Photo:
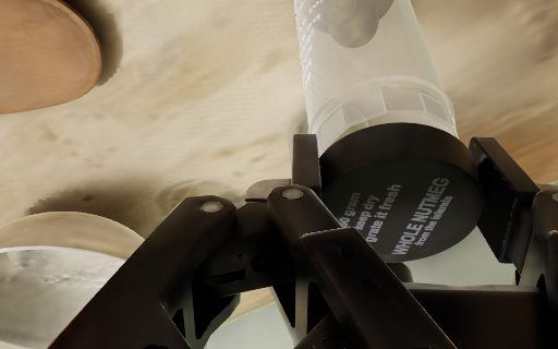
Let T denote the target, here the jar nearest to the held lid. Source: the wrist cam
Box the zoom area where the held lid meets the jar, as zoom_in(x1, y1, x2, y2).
zoom_in(280, 0, 520, 240)
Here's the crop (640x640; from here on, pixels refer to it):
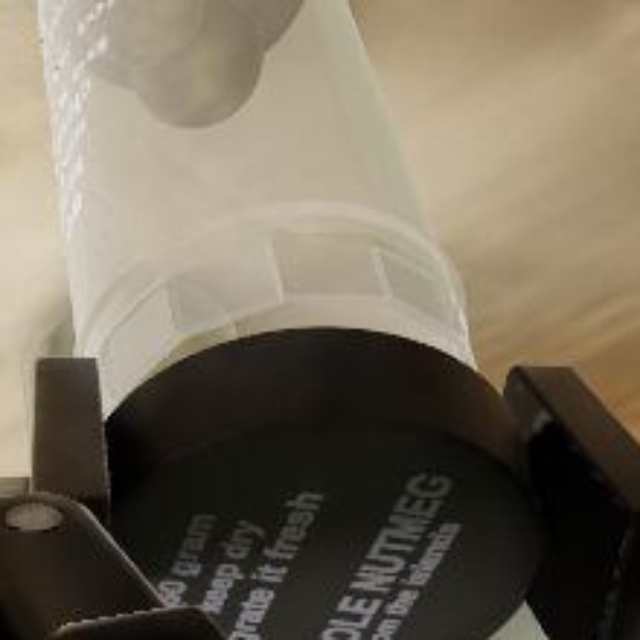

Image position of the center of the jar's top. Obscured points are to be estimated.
(287, 434)

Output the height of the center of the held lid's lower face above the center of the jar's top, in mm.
2.9

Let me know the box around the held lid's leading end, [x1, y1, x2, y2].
[81, 324, 523, 615]

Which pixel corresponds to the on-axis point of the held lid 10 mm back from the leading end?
(306, 554)

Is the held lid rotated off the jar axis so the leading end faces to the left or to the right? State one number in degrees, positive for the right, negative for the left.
6

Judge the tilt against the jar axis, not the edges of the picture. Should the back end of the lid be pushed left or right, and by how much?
Right, 6°

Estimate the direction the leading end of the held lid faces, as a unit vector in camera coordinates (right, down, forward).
[0.04, -0.74, 0.67]

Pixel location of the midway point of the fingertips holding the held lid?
(287, 428)

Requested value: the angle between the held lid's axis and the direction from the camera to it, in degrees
49

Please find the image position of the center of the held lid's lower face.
(297, 486)

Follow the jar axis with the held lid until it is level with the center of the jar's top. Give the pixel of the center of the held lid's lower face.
(292, 467)

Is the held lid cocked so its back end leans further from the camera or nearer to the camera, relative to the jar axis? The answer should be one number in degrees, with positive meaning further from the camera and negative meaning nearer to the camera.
-4

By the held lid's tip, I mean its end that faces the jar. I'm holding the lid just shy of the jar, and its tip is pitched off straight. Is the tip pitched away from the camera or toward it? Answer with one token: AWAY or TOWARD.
AWAY

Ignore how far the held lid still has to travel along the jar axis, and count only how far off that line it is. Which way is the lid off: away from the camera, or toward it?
away

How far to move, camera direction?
6.2 mm toward the camera.
